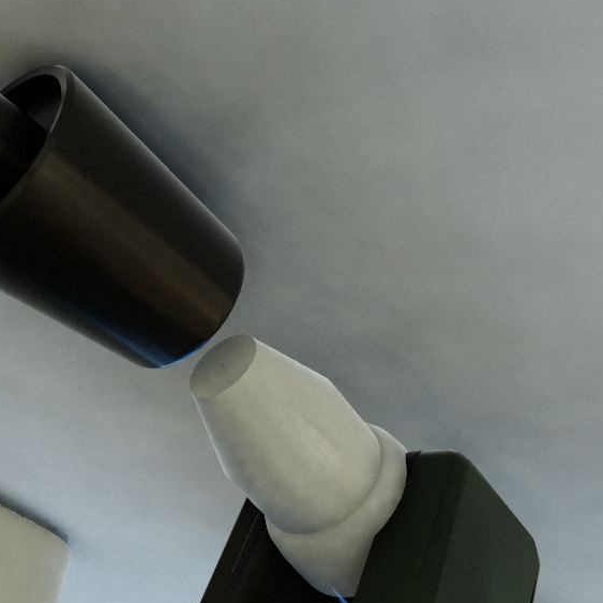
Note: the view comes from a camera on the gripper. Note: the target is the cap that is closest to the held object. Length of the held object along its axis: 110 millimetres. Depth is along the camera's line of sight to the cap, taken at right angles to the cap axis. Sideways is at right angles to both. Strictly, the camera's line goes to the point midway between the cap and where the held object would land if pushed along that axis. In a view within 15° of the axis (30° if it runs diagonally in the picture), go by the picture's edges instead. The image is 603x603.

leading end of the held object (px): (222, 365)
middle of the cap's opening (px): (184, 299)
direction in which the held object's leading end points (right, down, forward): [-0.54, -0.68, -0.49]
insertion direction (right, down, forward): [-0.61, -0.52, -0.60]
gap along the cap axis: 6.1 mm
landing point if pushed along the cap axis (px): (180, 334)
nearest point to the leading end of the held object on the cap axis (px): (225, 330)

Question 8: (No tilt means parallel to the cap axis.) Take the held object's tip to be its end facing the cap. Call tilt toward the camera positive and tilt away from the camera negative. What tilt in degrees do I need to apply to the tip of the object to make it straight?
+6.1°

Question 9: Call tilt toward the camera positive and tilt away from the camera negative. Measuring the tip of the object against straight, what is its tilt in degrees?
-6.1°

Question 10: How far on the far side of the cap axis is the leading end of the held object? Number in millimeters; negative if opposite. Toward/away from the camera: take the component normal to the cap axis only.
-3.0

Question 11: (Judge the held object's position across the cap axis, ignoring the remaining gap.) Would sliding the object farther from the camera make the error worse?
No

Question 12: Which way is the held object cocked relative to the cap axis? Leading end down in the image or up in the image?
up

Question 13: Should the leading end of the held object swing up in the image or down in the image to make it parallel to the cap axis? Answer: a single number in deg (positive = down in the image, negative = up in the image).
10.6
